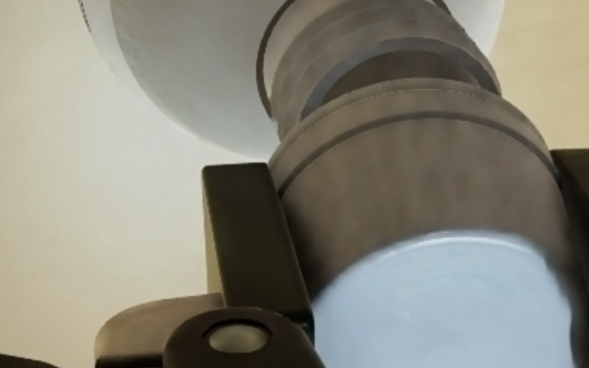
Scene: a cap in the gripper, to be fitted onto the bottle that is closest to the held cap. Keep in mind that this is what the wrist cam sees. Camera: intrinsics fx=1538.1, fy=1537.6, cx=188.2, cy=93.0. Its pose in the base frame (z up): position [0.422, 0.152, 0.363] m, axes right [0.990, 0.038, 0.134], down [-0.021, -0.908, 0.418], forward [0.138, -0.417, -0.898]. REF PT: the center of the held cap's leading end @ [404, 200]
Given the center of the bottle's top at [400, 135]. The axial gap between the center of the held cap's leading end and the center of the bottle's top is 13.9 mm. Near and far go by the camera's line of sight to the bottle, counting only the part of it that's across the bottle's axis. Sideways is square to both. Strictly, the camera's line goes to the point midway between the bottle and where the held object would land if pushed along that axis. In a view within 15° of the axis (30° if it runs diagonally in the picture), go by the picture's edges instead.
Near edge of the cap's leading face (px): [340, 93]
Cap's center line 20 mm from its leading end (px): [438, 325]
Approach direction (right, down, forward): [-0.13, -0.42, 0.90]
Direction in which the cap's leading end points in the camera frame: [-0.05, -0.56, 0.83]
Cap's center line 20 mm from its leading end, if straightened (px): [457, 299]
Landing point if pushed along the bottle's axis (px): [373, 144]
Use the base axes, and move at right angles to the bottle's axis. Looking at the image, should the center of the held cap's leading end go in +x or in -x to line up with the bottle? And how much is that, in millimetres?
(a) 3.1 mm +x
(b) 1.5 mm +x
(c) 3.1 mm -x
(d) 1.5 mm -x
a
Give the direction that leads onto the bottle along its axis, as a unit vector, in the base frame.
[0.00, 0.00, -1.00]
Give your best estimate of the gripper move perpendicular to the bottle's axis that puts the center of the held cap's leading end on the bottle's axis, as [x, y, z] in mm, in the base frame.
[3.1, 1.1, 0.0]
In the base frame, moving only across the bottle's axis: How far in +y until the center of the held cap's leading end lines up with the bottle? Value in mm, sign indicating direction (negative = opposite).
1.1
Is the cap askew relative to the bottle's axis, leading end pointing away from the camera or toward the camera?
Toward
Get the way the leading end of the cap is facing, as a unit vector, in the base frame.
[0.07, 0.16, -0.98]
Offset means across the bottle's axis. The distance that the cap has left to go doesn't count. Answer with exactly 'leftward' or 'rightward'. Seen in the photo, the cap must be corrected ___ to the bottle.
rightward
